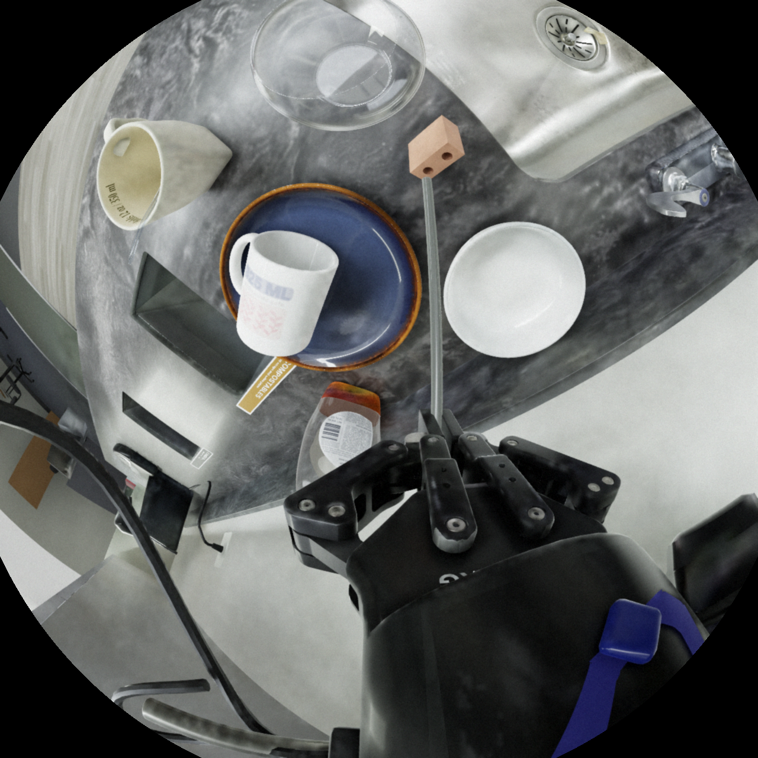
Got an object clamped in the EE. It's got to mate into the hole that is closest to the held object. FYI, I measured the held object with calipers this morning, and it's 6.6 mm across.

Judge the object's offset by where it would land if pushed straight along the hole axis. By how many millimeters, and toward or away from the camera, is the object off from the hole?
5.9 mm away from the camera.
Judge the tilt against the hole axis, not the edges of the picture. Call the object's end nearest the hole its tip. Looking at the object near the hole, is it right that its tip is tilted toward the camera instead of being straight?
Yes
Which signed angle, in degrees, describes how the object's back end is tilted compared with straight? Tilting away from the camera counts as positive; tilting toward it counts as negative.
+6°
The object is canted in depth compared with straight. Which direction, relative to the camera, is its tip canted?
Toward the camera
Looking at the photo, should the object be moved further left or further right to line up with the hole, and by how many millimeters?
Further right, 1.6 mm
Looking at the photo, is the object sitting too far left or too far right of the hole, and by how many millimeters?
Too far left, 1.6 mm
